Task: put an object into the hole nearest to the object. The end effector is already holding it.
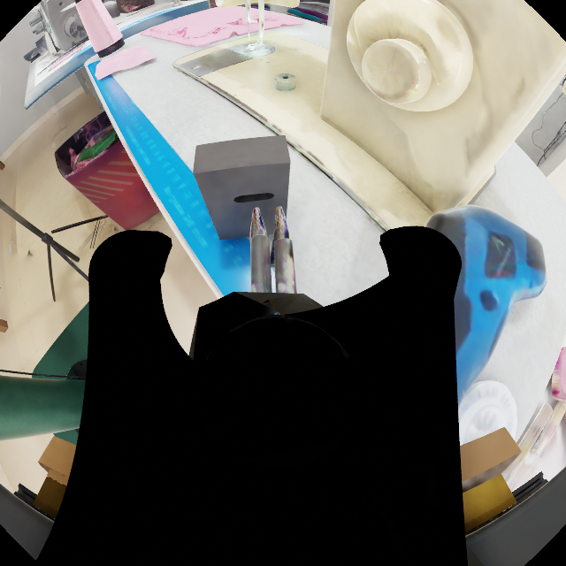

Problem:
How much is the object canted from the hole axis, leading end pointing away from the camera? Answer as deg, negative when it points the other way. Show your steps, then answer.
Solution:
Leading end at (267, 207)
30 mm back along its center line: (270, 270)
If it were straight, that would be at (275, 270)
The difference has a component of 0.6 px towards the camera
At about 0.94 px/mm, that's 0.6 / 0.94 = 0.6 mm
Its rear end leans asin(0.6 / 30) = 1° that way, so its leading end points away from the camera
Final answer: +1

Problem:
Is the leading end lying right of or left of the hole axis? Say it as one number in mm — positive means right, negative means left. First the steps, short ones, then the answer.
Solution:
Leading end at (267, 207), hole at (254, 197)
Gap along the axis ≈ 6.0 mm
Pushed straight in, it lands at (266, 196)
Its miss has a component of 12.6 px right
Scale that way ≈ 2.23 px/mm
Offset = 12.6 / 2.23 = 5.7 mm
Final answer: +5.7
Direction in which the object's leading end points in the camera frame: [-0.06, -0.94, 0.33]
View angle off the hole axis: 52°
